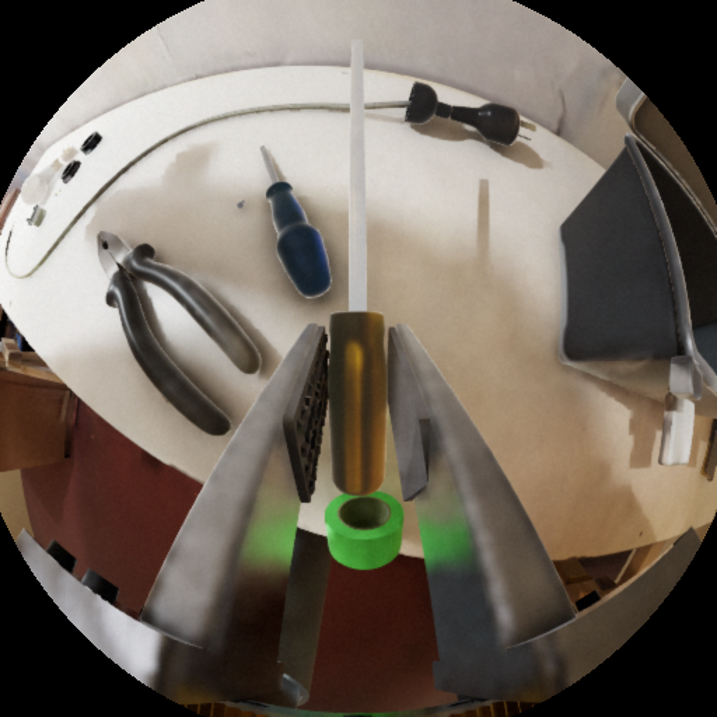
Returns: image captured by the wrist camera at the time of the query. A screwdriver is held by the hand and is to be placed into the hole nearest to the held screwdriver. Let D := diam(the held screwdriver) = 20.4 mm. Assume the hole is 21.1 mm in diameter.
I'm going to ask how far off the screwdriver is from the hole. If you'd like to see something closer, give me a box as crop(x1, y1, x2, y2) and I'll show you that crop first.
crop(210, 350, 480, 620)
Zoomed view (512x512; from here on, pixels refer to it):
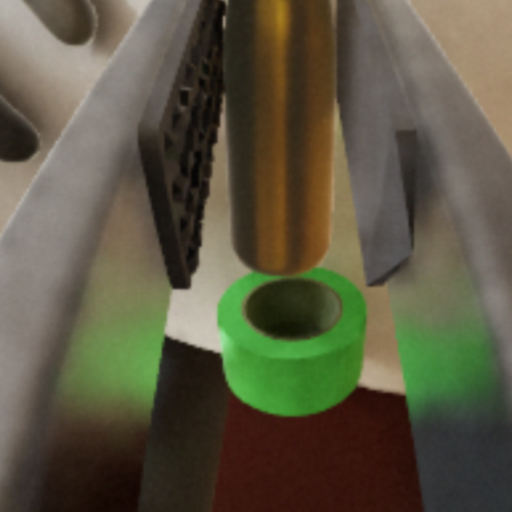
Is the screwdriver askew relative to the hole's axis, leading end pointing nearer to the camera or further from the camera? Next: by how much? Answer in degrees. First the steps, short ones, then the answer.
Leading end at [280, 257]
30 mm back along its center line: [279, 122]
If it were straight, that would be at [275, 124]
The difference has a component of 1.9 px further from the camera
At about 1.98 px/mm, that's 1.9 / 1.98 = 1.0 mm
Its rear end leans asin(1.0 / 30) = 2° that way, so its leading end points nearer to the camera
Final answer: 2° nearer
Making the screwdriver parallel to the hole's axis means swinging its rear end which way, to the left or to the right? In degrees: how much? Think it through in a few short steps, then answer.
Leading end at [280, 257]
30 mm back along its center line: [279, 122]
If it were straight, that would be at [275, 124]
The difference has a component of 3.7 px to the right
At about 5.49 px/mm, that's 3.7 / 5.49 = 0.7 mm
Its rear end leans asin(0.7 / 30) = 1° that way, so its leading end points to the left
Final answer: 1° left
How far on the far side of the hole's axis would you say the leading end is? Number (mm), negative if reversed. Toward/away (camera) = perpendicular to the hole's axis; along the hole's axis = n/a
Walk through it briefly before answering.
Leading end at [280, 257], hole at [291, 306]
Gap along the axis ≈ 16.8 mm
Pushed straight in, it lands at [283, 315]
Its miss has a component of 8.7 px nearer to the camera
Scale that way ≈ 2.88 px/mm
Offset = 8.7 / 2.88 = 3.0 mm
Final answer: -3.0
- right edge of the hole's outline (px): [338, 304]
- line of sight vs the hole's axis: 48°
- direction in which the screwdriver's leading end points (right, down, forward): [0.01, 0.99, 0.13]
